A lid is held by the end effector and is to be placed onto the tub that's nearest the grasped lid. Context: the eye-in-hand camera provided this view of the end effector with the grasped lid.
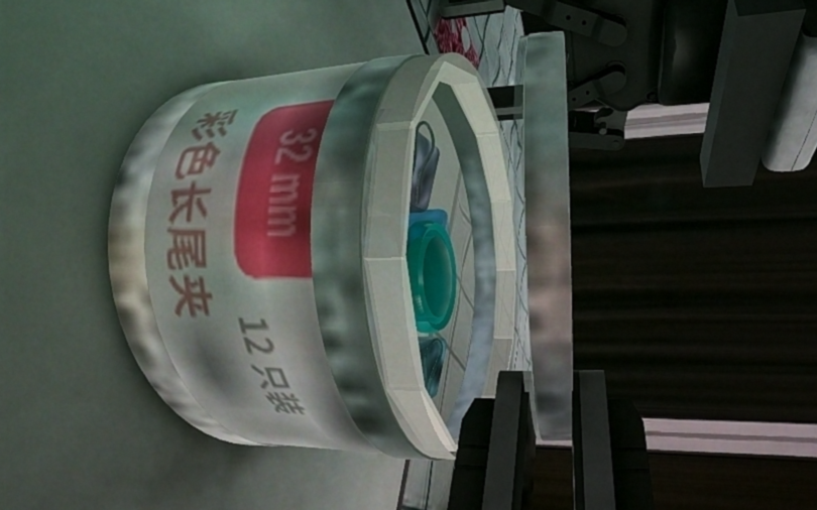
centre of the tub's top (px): [481, 267]
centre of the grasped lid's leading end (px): [533, 249]
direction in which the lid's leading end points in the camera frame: [-0.99, 0.02, 0.10]
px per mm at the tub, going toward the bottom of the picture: 3.8
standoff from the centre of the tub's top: 13 mm
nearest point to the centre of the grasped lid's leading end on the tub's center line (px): [528, 266]
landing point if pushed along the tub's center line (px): [488, 251]
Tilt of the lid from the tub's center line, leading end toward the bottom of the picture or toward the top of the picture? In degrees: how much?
down, 0.6 degrees
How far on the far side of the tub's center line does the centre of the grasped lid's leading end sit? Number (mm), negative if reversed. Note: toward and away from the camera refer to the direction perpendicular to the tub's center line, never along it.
8
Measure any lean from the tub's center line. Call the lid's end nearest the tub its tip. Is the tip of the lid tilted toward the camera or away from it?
toward
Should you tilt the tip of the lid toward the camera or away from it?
away
